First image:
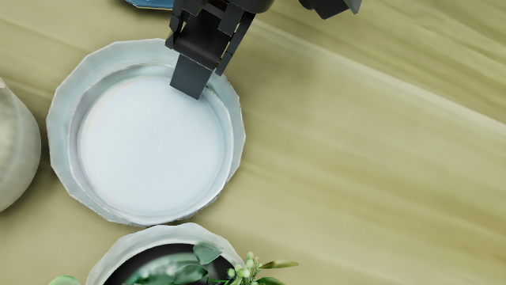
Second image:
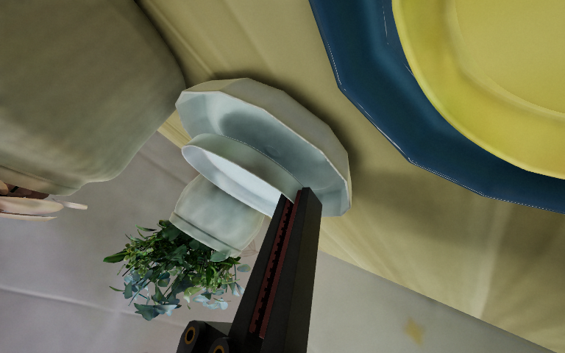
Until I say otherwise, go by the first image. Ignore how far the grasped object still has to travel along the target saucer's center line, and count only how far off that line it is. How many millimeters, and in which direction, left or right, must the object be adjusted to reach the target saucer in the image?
2.2 mm, left
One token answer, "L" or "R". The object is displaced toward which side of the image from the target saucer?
R
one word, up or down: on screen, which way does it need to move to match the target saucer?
up
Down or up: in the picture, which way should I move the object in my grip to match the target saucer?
up
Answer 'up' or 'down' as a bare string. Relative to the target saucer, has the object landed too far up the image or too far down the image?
down
